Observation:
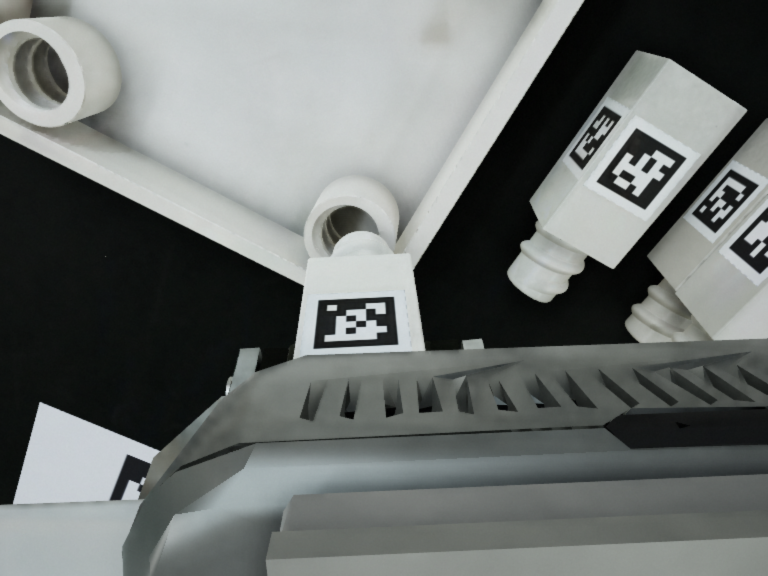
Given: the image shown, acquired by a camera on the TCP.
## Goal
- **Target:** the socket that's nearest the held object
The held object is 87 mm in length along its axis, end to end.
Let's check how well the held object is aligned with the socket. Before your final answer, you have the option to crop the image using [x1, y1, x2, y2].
[230, 150, 500, 420]
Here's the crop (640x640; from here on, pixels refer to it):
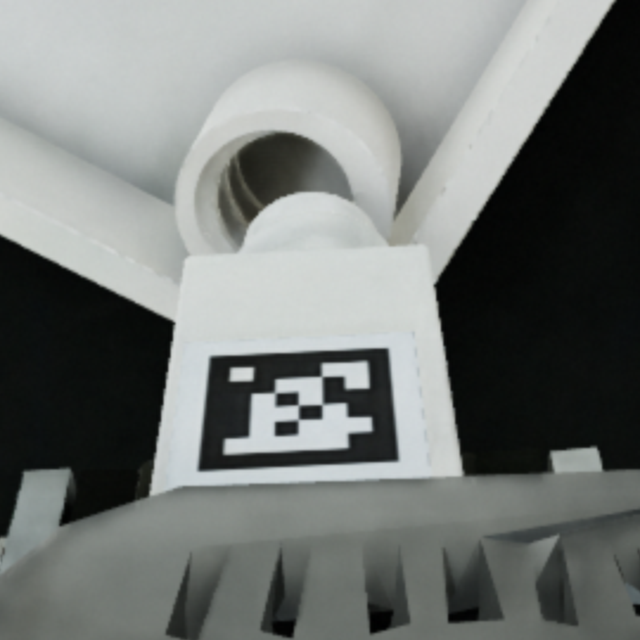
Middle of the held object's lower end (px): (312, 249)
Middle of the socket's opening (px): (277, 207)
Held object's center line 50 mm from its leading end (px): (314, 470)
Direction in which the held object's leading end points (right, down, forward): [-0.04, -0.55, 0.83]
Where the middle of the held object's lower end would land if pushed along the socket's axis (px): (315, 237)
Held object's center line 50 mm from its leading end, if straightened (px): (263, 432)
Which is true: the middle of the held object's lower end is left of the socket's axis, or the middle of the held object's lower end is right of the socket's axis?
Right
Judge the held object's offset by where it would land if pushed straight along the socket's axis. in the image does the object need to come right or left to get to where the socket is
left
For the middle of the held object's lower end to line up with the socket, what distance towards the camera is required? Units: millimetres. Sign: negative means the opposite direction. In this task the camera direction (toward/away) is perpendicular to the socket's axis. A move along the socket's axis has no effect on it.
+2.8
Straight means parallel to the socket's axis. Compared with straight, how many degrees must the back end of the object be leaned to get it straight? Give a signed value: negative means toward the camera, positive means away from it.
-4°
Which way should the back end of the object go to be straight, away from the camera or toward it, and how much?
Toward the camera, 4 degrees.
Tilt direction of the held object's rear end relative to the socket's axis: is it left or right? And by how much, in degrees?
Right, 8 deg
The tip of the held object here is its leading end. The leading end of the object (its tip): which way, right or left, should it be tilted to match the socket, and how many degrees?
Right, 8°
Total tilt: 9 deg
